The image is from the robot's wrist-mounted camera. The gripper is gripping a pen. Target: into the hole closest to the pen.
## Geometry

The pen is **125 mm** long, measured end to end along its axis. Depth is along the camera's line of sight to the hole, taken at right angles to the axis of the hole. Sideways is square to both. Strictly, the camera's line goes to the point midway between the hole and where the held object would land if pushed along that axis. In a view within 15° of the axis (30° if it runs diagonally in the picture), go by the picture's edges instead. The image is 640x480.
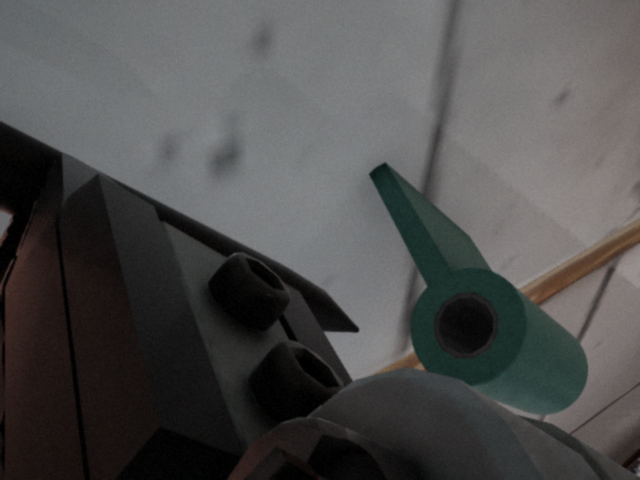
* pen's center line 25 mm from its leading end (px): (267, 288)

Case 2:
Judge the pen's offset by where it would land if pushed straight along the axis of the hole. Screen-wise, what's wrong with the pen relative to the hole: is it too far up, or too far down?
It's too far down on the screen.

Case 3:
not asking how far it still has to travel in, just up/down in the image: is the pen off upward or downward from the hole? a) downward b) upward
a
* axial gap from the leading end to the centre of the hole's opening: 29 mm
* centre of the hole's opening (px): (465, 325)

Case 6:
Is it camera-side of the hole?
No.

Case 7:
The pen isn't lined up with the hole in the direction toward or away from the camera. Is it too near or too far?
Too far

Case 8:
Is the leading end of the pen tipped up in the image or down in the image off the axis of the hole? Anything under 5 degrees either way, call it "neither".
neither

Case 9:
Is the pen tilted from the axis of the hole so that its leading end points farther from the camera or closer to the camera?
closer

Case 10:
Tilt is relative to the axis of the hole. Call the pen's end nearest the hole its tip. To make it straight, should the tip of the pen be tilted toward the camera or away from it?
The tip should be tilted 8° away from the camera.
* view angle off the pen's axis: 38 degrees
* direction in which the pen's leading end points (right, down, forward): [0.60, 0.35, 0.72]
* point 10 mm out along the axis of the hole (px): (448, 315)
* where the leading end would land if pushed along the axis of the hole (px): (420, 356)
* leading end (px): (357, 330)
